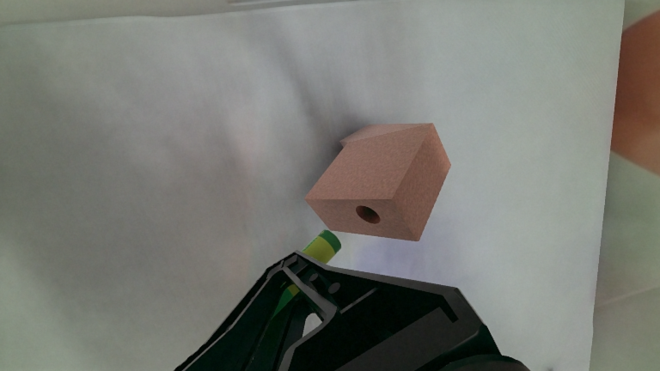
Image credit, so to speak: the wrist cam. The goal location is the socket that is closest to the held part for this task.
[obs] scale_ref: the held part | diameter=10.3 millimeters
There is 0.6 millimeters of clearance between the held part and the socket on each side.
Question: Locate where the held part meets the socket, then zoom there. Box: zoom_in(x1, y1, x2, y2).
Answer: zoom_in(290, 180, 390, 280)
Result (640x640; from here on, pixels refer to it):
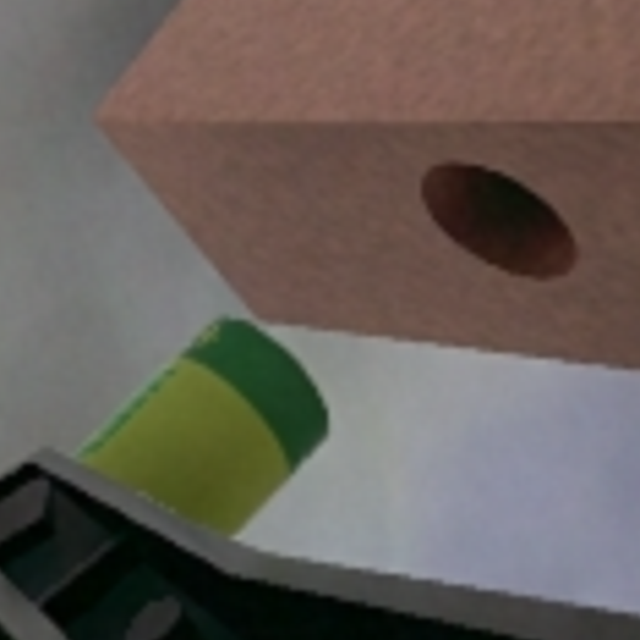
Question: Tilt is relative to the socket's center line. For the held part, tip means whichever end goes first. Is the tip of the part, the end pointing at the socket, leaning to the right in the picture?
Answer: Yes
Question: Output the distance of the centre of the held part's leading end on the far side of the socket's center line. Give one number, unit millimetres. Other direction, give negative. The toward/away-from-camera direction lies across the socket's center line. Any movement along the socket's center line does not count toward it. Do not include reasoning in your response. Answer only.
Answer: 3.5
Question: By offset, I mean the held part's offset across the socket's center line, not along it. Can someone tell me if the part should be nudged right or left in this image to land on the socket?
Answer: It should be nudged right.
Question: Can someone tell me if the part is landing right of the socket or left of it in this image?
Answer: It's landing left of it.
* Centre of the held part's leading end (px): (284, 363)
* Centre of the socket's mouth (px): (497, 222)
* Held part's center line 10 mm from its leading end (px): (175, 473)
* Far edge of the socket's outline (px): (474, 256)
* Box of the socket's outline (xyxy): [420, 162, 577, 279]
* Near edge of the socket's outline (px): (523, 184)
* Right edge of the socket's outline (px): (573, 269)
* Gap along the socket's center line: 15.0 mm
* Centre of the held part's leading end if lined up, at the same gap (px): (390, 407)
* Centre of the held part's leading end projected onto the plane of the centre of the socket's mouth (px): (394, 188)
